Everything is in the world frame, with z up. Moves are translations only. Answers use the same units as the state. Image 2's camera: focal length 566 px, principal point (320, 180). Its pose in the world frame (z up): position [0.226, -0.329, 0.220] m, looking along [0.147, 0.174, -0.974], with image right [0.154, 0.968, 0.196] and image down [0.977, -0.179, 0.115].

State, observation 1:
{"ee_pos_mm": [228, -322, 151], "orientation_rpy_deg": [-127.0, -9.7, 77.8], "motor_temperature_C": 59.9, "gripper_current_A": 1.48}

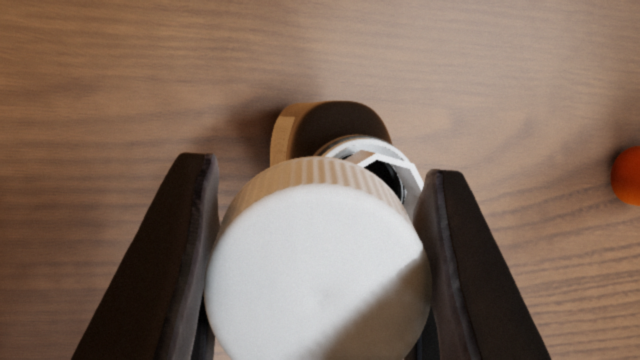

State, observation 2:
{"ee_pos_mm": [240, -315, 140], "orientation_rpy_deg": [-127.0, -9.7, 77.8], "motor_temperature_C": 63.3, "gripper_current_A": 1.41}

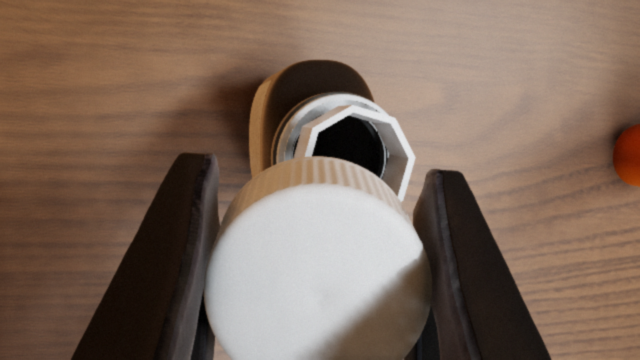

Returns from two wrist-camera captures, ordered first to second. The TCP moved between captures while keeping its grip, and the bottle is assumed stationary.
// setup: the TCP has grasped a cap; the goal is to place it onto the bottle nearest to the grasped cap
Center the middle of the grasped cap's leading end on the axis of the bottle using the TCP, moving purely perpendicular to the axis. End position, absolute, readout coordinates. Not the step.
[232, -299, 140]

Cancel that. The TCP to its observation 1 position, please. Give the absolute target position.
[228, -322, 151]
